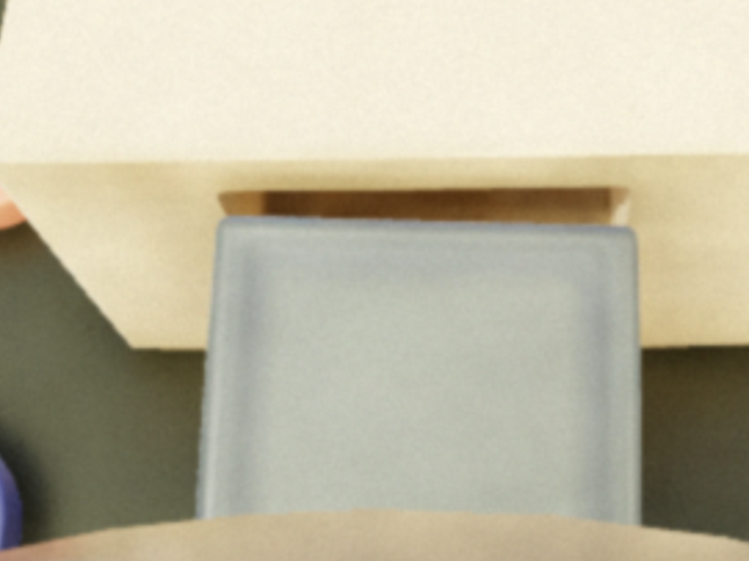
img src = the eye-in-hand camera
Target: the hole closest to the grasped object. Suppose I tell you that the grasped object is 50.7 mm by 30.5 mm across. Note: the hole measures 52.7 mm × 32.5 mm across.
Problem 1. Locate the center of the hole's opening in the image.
[429, 239]
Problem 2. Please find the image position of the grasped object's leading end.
[426, 251]
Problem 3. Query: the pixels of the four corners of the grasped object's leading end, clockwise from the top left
[215, 210], [639, 221], [605, 285], [247, 275]
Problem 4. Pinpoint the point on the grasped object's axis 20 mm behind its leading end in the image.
[422, 405]
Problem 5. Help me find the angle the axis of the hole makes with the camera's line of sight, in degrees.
68
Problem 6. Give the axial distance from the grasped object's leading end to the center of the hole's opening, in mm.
4.6
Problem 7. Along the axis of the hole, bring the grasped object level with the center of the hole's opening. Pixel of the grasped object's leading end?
[427, 219]
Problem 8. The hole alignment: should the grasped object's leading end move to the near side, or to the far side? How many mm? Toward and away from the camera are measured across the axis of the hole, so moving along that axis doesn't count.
6.8 mm to the far side
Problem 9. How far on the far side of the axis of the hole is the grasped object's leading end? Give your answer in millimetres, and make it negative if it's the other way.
-6.8
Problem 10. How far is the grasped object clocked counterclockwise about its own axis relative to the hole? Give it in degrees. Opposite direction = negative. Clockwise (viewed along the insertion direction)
-3
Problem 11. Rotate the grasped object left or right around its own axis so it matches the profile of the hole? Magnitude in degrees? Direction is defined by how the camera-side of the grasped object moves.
3 deg left
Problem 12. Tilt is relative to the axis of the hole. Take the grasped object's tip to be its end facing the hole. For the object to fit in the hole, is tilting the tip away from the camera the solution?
Yes
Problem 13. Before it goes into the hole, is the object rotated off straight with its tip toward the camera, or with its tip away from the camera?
It's rotated with its tip toward the camera.
